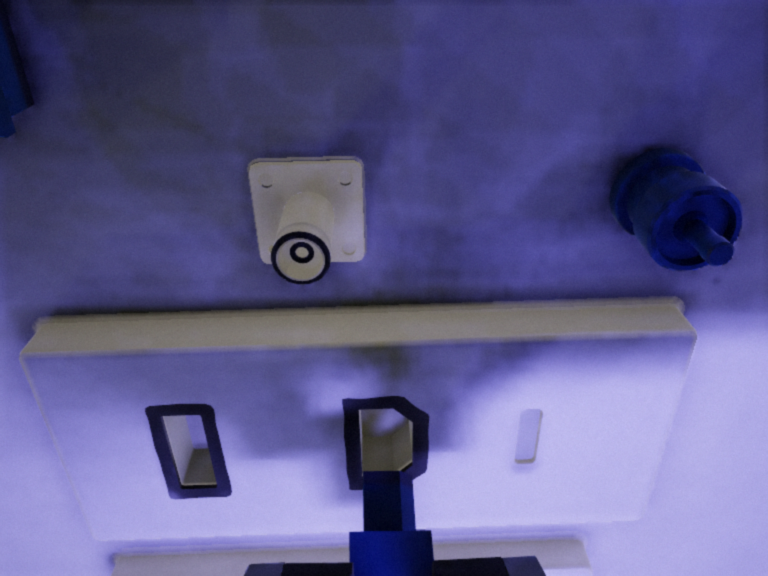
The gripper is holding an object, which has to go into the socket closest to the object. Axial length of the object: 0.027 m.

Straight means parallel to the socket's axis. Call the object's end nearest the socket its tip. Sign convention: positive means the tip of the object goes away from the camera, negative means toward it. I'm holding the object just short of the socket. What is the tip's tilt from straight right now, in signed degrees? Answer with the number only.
-19.2
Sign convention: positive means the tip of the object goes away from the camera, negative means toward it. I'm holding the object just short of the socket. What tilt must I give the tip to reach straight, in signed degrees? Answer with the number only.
19.2
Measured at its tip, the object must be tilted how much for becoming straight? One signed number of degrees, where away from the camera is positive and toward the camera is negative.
+19.2°
